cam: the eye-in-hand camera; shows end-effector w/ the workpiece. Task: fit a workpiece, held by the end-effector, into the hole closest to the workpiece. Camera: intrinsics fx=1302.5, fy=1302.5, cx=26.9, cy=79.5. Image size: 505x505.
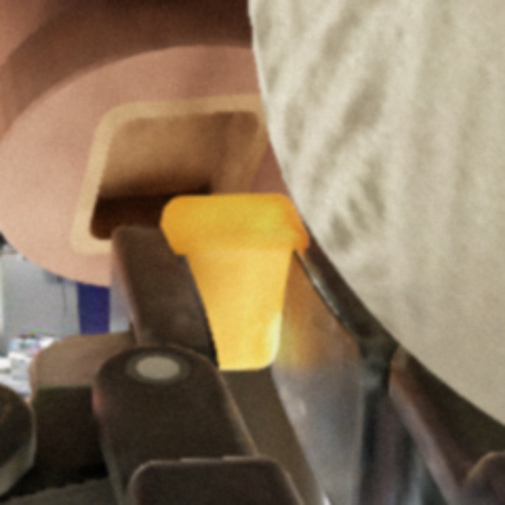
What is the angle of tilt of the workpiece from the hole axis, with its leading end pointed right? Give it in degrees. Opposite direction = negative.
0

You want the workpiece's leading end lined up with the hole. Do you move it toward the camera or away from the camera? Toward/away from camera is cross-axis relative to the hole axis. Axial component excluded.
Toward

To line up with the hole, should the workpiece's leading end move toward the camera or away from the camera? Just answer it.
Toward

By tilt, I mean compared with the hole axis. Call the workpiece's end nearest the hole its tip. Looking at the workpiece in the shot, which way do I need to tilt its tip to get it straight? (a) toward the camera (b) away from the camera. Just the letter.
a

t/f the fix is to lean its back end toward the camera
false
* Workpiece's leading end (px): (214, 254)
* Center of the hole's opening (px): (171, 178)
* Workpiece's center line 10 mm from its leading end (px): (228, 303)
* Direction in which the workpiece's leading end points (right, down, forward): [-0.04, -0.48, 0.88]
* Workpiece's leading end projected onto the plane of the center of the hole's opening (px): (201, 206)
